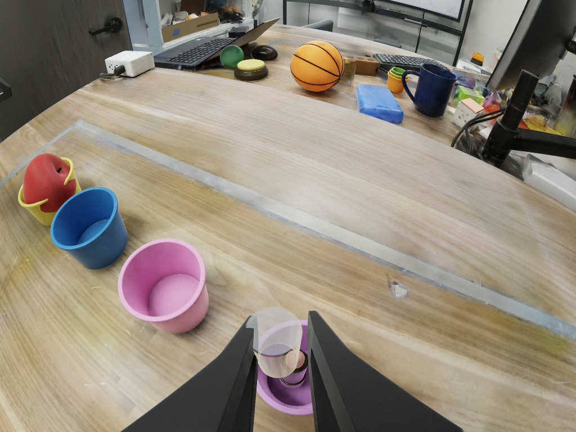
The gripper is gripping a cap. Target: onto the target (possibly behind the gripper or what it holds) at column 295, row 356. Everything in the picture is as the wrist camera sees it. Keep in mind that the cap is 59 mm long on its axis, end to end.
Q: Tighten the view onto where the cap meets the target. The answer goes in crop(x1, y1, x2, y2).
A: crop(230, 320, 330, 420)
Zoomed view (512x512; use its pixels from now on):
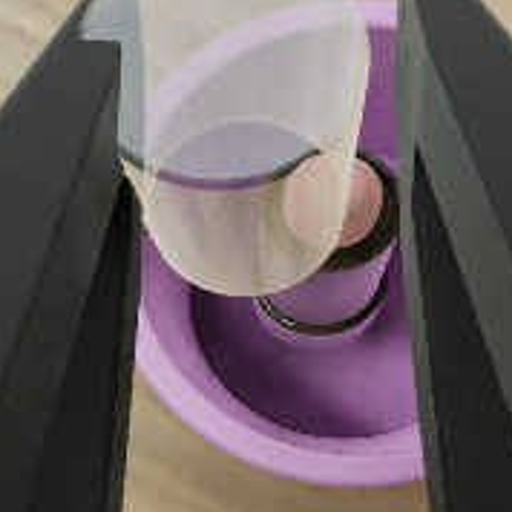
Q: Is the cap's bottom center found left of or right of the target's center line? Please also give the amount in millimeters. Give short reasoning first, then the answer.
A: Bottom at [246, 207], target at [334, 186]
Gap along the axis ≈ 1.2 mm
Pushed straight on, it lands at [246, 210]
Its miss has a component of 88.5 px left
Scale that way ≈ 9.64 px/mm
Offset = 88.5 / 9.64 = 9.2 mm
Answer: Left, 9.2 mm
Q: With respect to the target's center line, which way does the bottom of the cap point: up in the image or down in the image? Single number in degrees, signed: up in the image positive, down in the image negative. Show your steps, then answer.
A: Bottom at [246, 207]
50 mm back along its center line: [236, 85]
If it were straight, that would be at [244, 60]
The difference has a component of 24.9 px down in the image
At about 12.79 px/mm, that's 24.9 / 12.79 = 1.9 mm
Its rear end leans asin(1.9 / 50) = 2° that way, so its bottom points up in the image
Answer: 2
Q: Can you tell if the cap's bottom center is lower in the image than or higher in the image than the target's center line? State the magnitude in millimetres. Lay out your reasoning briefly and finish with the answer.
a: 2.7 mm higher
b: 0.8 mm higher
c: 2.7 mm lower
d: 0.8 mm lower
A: Bottom at [246, 207], target at [334, 186]
Gap along the axis ≈ 1.2 mm
Pushed straight on, it lands at [246, 210]
Its miss has a component of 24.6 px down in the image
Scale that way ≈ 9.02 px/mm
Offset = 24.6 / 9.02 = 2.7 mm
Answer: c
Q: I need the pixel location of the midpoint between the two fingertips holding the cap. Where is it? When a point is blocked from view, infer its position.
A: [268, 25]
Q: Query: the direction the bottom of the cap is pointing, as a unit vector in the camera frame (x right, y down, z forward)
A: [-0.02, 0.63, 0.78]
